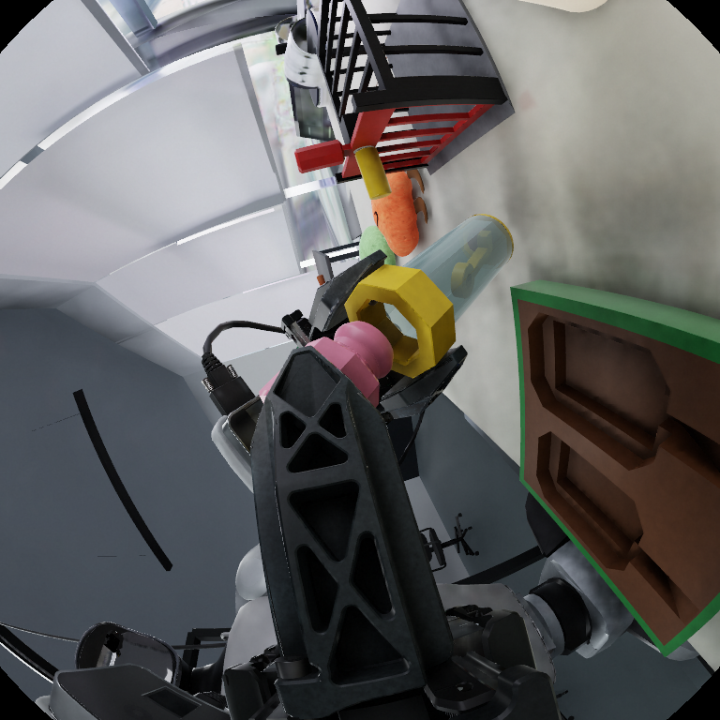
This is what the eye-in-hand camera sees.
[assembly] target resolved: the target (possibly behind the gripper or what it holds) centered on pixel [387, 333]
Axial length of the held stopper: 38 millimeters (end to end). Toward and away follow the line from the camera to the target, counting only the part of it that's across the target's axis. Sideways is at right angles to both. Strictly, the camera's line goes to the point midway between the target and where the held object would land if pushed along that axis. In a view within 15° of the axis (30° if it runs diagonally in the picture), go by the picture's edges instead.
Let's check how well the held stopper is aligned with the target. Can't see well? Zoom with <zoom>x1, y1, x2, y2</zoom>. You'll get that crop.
<zoom>280, 250, 430, 400</zoom>
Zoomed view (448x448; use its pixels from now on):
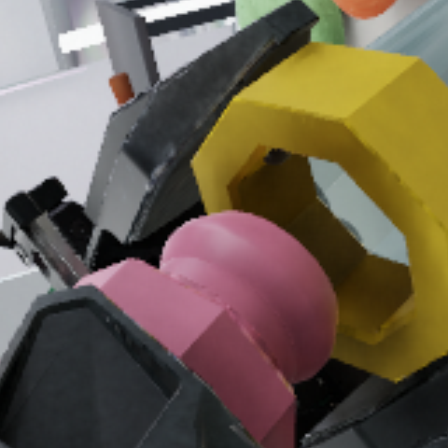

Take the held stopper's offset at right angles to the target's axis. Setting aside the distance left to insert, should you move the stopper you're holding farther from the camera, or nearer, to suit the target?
Nearer

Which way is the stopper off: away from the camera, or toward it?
away

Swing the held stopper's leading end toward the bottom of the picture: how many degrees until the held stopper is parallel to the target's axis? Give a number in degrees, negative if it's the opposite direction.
+5

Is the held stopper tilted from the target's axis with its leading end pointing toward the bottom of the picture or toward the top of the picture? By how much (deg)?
5° up
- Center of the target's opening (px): (319, 248)
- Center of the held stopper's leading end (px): (268, 277)
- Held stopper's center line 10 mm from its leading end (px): (215, 336)
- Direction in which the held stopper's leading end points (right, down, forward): [0.58, -0.65, 0.49]
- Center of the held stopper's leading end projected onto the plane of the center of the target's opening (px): (290, 257)
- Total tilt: 5°
